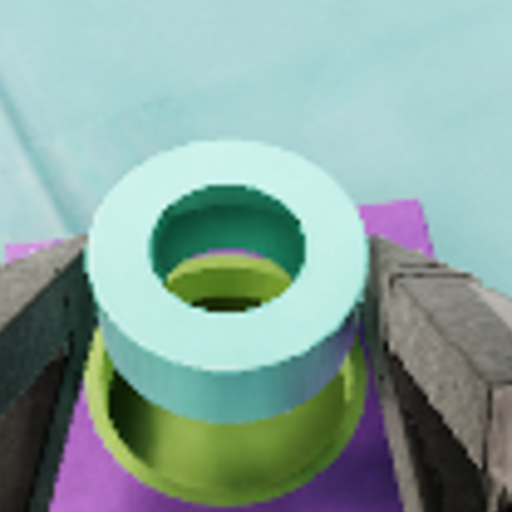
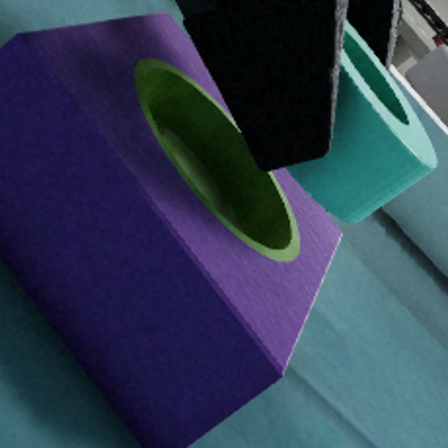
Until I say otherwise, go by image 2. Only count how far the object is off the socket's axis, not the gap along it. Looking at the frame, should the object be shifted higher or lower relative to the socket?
Higher
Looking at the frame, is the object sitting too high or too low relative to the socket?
Too low
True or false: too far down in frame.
True
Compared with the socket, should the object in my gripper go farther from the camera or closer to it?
It should go farther from the camera.
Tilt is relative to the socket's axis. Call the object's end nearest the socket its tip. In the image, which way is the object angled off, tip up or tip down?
Tip up
